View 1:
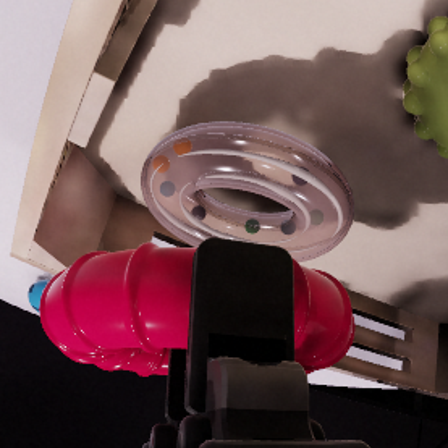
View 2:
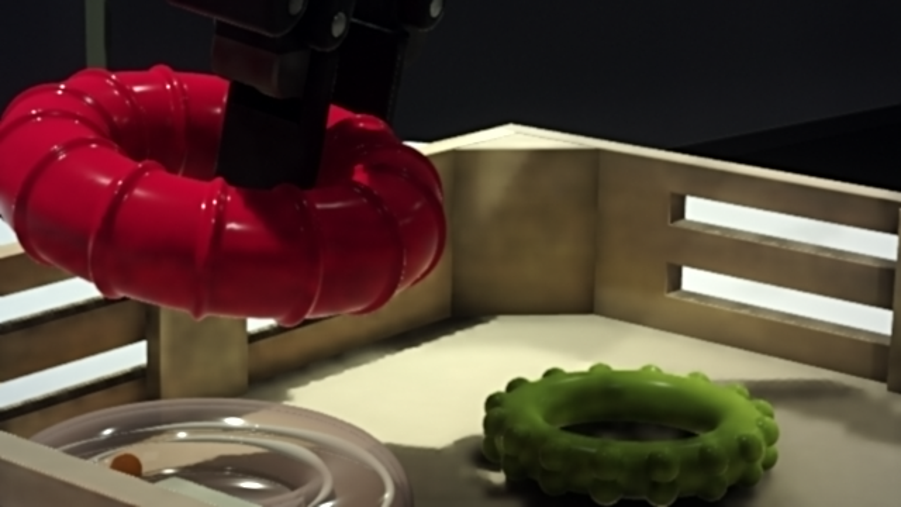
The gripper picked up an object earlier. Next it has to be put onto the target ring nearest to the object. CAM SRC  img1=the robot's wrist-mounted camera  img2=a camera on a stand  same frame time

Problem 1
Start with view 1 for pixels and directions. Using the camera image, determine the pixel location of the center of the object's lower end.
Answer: (199, 283)

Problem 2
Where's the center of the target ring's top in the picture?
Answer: (239, 227)

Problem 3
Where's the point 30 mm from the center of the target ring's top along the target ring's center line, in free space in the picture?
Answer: (223, 299)

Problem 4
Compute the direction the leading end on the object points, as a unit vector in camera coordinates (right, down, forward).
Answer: [0.01, -0.87, 0.49]

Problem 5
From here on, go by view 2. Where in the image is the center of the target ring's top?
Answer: (199, 452)

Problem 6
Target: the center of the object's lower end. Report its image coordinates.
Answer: (209, 249)

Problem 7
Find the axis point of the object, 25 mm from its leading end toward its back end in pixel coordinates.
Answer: (227, 136)

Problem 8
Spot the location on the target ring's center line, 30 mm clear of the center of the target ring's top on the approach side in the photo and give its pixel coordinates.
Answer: (197, 306)

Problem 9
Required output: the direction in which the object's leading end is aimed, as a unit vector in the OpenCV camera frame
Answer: [-0.19, 0.92, 0.35]

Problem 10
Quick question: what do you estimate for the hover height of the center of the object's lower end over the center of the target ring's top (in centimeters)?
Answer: 3.46 cm

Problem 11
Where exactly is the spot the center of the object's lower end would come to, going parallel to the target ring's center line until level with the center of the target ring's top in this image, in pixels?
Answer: (210, 409)

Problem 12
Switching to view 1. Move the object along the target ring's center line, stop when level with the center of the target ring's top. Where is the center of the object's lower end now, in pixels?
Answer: (224, 190)

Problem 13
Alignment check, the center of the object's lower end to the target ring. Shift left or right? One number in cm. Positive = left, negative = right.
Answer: -0.88

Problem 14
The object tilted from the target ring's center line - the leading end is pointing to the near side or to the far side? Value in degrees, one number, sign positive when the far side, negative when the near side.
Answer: -2.6

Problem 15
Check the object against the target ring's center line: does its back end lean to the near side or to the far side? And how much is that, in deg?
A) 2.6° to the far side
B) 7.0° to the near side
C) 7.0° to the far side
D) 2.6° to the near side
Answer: A

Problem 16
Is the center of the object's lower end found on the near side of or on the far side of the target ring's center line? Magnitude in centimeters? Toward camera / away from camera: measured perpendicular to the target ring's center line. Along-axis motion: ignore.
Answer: Near side, 2.46 cm
